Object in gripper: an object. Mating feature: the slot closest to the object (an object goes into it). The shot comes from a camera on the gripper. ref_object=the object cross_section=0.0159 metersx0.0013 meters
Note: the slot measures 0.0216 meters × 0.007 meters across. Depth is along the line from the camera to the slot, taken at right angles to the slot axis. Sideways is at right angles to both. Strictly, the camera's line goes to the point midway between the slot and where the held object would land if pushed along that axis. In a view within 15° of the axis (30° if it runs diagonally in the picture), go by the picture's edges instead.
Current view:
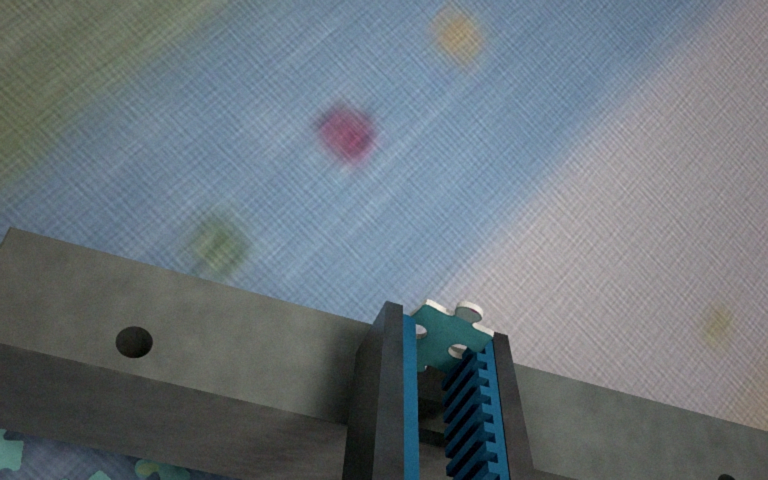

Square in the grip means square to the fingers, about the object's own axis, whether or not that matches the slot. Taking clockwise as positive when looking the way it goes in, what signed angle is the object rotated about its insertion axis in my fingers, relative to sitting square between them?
12°

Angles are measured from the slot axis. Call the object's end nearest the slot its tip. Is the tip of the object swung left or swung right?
It's swung left.

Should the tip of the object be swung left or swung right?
It should be swung right.

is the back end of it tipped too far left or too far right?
right

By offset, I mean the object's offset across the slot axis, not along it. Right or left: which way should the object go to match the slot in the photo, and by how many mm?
Right, 15.9 mm

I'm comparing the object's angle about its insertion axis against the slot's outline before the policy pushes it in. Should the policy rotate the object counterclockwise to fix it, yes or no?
Yes.

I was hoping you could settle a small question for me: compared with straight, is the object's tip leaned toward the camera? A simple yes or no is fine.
No

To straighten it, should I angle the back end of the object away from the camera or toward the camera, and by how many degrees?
Away from the camera, 2 degrees
